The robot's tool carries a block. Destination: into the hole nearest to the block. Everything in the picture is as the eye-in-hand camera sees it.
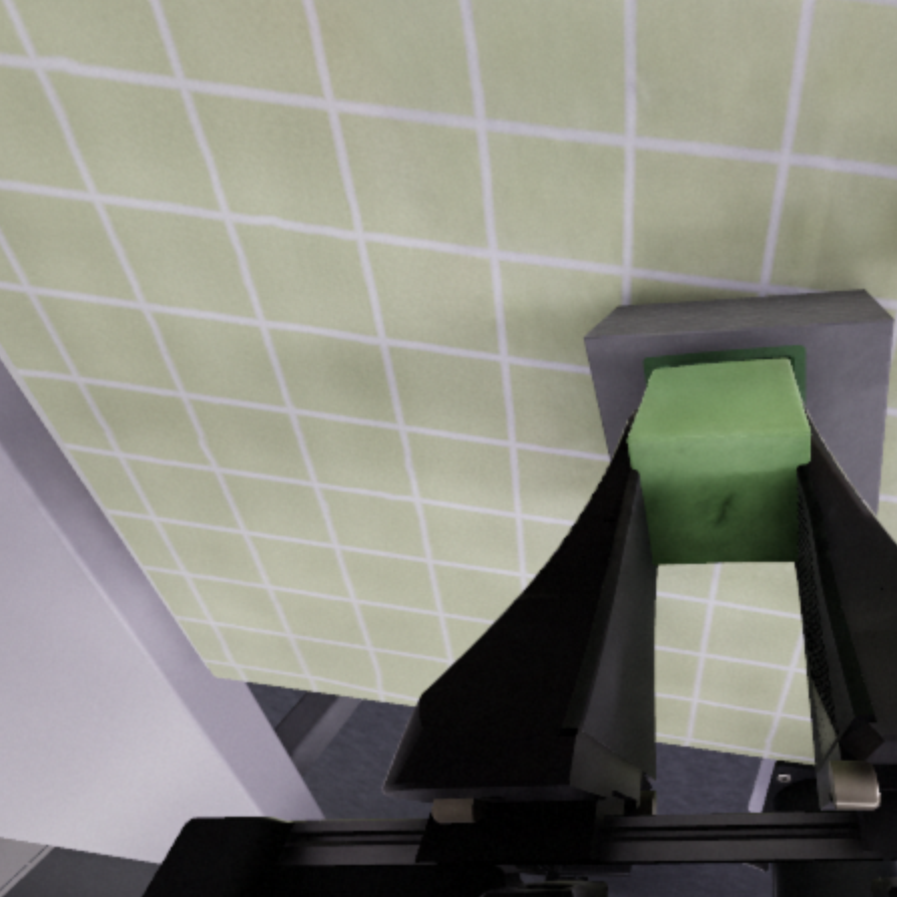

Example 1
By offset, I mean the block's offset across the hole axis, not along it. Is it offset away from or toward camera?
Toward
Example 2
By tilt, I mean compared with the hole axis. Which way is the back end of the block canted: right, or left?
It's canted right.
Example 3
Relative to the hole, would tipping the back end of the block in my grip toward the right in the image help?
No
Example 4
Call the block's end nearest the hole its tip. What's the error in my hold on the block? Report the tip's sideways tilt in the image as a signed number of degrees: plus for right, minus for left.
-4°
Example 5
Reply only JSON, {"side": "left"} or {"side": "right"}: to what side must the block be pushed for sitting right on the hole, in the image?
{"side": "right"}
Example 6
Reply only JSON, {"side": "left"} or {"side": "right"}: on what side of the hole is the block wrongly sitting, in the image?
{"side": "left"}
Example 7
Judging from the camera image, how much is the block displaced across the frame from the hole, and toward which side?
0.9 mm toward the left
